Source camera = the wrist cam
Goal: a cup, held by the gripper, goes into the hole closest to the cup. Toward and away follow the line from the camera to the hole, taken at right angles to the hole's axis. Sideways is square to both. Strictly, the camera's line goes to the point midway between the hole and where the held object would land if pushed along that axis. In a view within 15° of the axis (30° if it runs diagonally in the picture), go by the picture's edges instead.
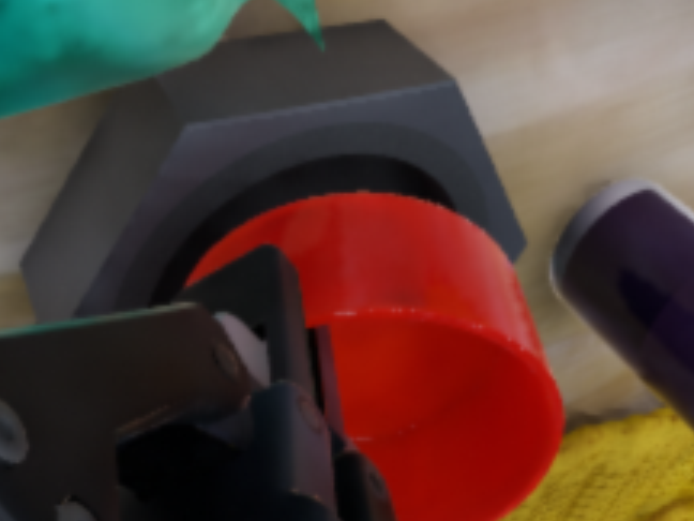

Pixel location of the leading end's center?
(349, 327)

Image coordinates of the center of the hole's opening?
(312, 303)

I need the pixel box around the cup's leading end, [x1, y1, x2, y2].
[175, 188, 518, 437]

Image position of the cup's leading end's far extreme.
(408, 426)

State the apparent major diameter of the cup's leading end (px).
344 px

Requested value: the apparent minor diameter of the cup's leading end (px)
246 px

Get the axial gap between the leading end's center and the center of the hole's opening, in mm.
18.9 mm

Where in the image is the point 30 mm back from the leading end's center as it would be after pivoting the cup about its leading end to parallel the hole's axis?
(420, 425)

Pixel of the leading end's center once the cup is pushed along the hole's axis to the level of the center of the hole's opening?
(311, 273)

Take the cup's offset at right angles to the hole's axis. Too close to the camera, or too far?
Too close.
